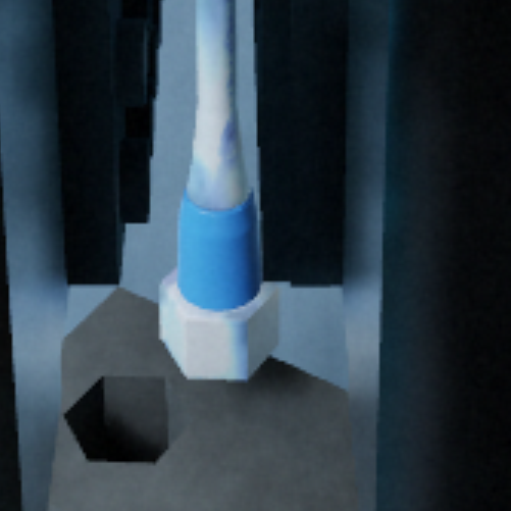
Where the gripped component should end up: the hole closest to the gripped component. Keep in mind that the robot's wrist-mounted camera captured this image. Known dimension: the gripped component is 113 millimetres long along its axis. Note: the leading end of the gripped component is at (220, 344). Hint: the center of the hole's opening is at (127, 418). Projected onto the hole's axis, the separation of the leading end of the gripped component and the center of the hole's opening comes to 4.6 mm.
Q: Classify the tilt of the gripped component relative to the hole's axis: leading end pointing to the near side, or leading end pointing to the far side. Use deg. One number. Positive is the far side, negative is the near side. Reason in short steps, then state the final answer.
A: If it were straight, the gripped component would be seen about 49° from end-on
It's seen about 49° from end-on
Its back end leans 49 - 49 = 0°
Answer: 0
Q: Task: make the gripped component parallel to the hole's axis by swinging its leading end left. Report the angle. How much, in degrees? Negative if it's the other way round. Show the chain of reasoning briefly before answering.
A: Leading end at (220, 344)
20 mm back along its center line: (217, 131)
If it were straight, that would be at (214, 133)
The difference has a component of 3.4 px right
At about 13.03 px/mm, that's 3.4 / 13.03 = 0.3 mm
Its back end leans asin(0.3 / 20) = 1° that way, so its leading end points left
Answer: -1
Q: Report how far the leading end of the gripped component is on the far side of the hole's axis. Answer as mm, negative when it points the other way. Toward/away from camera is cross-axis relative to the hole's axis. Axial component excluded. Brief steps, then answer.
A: Leading end at (220, 344), hole at (127, 418)
Gap along the axis ≈ 4.6 mm
Pushed straight in, it lands at (221, 389)
Its miss has a component of 22.7 px to the far side
Scale that way ≈ 9.26 px/mm
Offset = 22.7 / 9.26 = 2.5 mm
Answer: +2.5
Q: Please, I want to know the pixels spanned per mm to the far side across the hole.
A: 9.4
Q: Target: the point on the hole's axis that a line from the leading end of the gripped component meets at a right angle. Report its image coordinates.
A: (125, 371)
